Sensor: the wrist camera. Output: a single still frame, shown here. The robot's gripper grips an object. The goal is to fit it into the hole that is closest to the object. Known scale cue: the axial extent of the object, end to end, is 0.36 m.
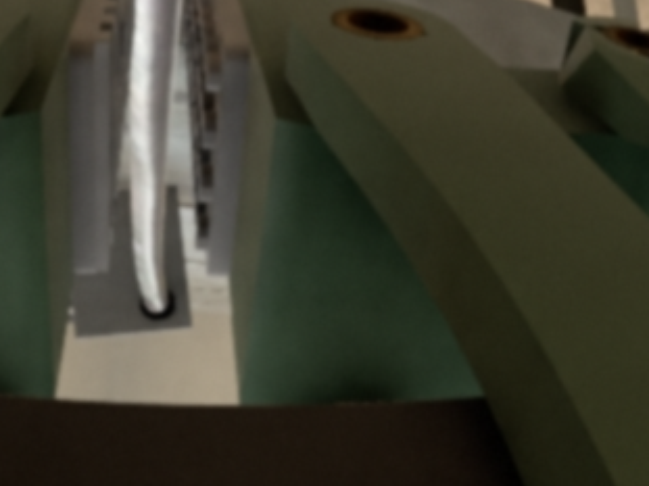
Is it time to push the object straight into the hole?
Not yet. Swing the object's back end 11° toward the bottom of the picture, pivoting on its leading end. Then slide it straight in.

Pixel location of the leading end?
(156, 300)

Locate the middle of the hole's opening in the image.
(157, 303)

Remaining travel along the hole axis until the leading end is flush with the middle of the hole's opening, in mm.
Can't tell exactly when looking along the axis: roughly 0 to 27 mm. A side view would help.
